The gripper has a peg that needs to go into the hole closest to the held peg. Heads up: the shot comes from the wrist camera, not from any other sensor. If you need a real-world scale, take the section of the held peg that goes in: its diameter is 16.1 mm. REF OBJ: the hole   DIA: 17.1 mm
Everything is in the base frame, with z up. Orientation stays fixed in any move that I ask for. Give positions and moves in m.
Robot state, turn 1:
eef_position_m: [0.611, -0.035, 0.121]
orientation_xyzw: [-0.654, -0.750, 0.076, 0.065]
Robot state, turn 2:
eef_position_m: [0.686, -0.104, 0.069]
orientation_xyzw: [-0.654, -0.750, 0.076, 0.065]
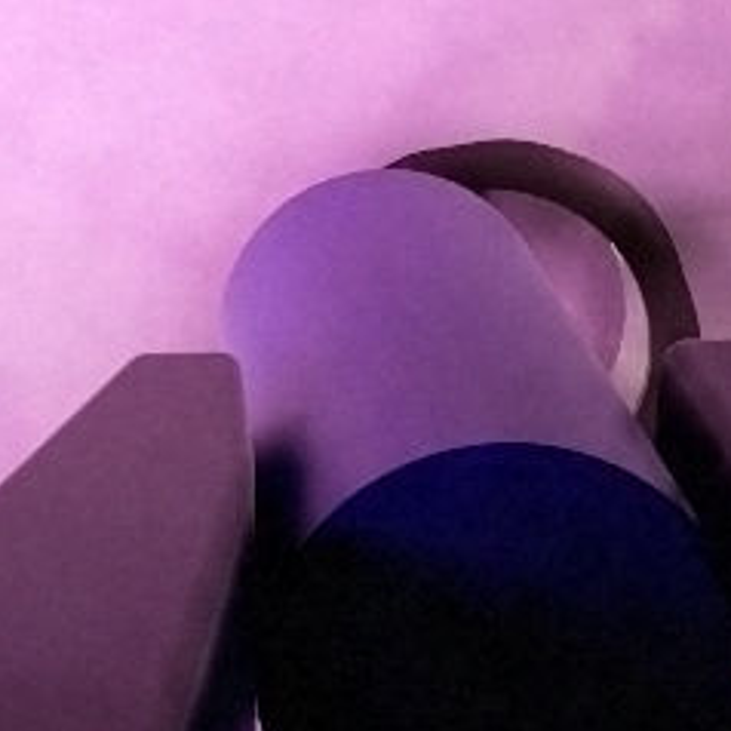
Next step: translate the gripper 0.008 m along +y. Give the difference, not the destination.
[0.000, 0.008, 0.000]
